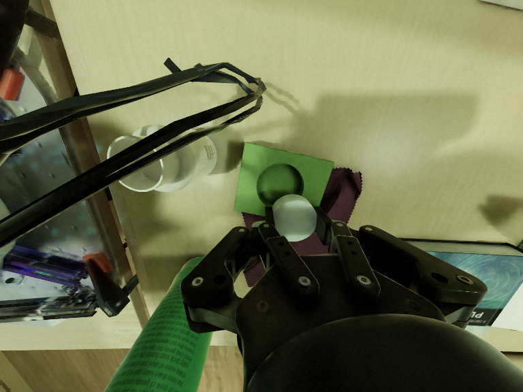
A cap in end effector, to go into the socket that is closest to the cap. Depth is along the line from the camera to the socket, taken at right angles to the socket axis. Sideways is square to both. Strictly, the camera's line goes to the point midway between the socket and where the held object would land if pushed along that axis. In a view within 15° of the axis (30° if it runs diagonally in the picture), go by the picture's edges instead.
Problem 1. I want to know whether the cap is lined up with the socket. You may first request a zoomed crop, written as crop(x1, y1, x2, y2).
crop(200, 90, 360, 250)
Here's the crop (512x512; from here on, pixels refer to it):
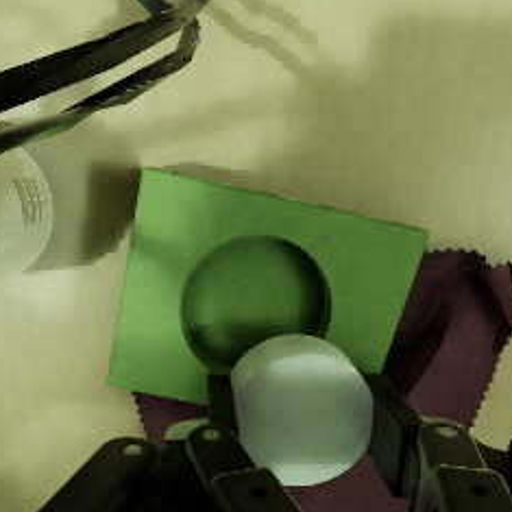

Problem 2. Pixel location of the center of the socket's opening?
(255, 312)

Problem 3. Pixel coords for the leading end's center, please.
(291, 397)

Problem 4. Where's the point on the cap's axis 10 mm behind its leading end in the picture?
(296, 411)

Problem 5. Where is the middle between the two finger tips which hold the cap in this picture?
(291, 398)

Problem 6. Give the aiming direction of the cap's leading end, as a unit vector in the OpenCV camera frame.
[0.00, -0.32, 0.95]

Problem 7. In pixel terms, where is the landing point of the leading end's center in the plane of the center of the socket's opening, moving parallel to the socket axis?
(290, 396)

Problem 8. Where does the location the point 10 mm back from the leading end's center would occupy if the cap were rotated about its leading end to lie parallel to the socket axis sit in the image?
(296, 411)

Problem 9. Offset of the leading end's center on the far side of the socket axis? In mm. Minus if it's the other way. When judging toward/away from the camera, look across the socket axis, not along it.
31.7

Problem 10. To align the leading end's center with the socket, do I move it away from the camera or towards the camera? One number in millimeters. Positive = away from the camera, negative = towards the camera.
-31.7

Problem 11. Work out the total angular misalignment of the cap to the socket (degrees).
0.9
